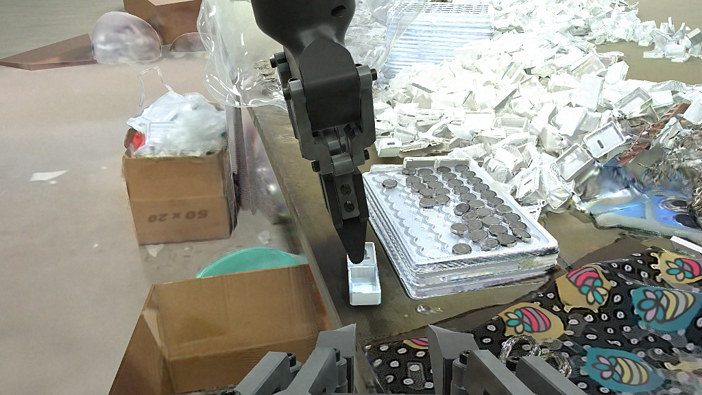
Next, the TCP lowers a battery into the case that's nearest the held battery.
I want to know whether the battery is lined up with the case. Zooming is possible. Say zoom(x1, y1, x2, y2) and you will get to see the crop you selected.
zoom(310, 220, 410, 320)
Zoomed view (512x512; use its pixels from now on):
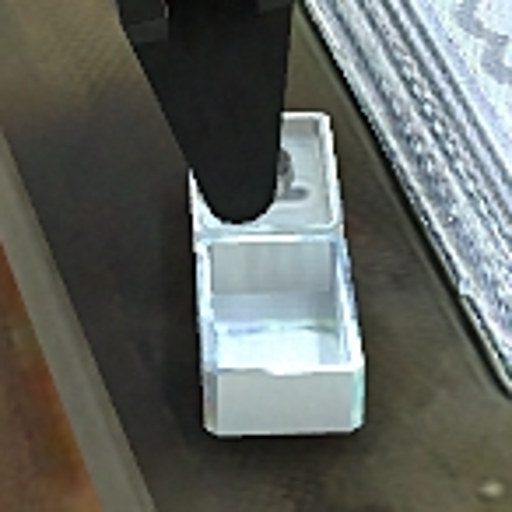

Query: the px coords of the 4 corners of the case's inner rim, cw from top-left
(206, 243), (335, 239), (352, 364), (216, 368)

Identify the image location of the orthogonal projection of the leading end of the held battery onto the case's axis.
(278, 207)

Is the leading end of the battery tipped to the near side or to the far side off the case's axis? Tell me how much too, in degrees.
1° to the near side

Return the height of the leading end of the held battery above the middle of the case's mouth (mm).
13.1

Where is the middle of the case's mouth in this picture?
(277, 301)

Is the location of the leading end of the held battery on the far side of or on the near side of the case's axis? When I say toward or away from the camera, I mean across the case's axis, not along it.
far side

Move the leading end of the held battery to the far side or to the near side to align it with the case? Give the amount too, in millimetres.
3.7 mm to the near side

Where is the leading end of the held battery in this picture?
(247, 189)

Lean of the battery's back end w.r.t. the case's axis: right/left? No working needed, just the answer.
left

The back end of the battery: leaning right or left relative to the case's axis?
left

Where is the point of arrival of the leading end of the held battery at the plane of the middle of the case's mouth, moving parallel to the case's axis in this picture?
(247, 282)

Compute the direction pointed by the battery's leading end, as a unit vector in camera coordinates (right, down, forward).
[0.20, 0.88, 0.43]

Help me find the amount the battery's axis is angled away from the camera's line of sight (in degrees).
58

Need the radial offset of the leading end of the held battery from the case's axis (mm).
5.1

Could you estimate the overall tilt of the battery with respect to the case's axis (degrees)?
12
